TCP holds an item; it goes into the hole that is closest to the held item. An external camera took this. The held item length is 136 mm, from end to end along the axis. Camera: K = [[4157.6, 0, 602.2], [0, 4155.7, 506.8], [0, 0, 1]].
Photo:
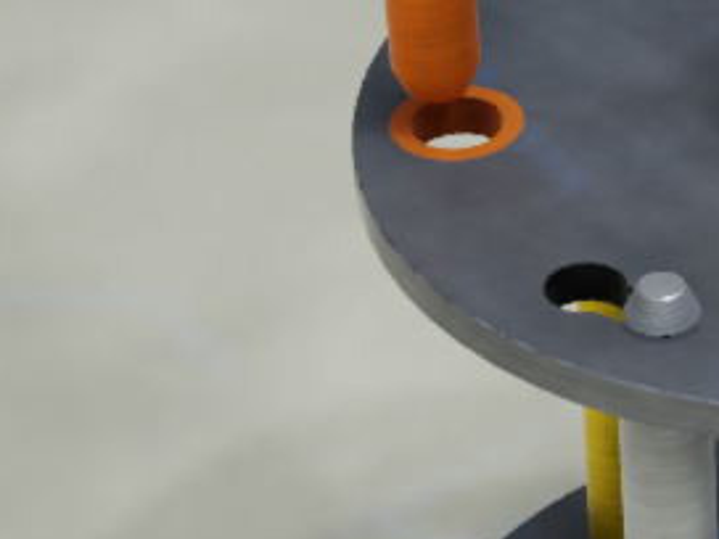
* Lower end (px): [438, 85]
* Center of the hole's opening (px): [456, 122]
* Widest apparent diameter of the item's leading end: 74 px
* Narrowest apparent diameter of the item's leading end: 40 px
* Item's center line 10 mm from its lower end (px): [432, 21]
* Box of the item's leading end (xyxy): [401, 65, 475, 106]
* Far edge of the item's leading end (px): [436, 65]
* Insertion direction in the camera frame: [0.04, 0.78, 0.62]
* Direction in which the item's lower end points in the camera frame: [0.05, 0.78, 0.63]
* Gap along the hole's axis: 4.7 mm
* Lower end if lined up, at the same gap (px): [454, 92]
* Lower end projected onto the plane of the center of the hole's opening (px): [440, 115]
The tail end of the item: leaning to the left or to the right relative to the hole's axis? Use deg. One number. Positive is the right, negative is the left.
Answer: -1
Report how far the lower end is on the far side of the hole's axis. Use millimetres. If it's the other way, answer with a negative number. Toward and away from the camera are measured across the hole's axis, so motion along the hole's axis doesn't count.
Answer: 2.0
